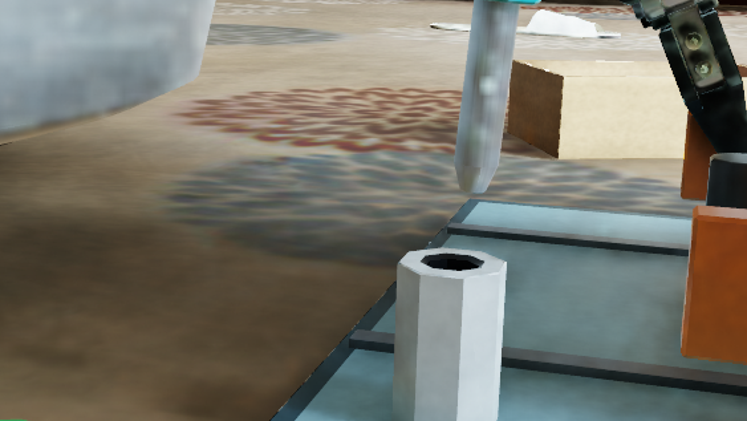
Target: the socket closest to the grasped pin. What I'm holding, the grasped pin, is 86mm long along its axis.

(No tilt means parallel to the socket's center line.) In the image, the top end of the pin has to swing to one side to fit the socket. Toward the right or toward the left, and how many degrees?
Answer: Toward the left, 4°
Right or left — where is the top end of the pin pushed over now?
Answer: It is pushed over to the right.
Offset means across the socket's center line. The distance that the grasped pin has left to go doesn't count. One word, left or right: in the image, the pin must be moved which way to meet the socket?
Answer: left
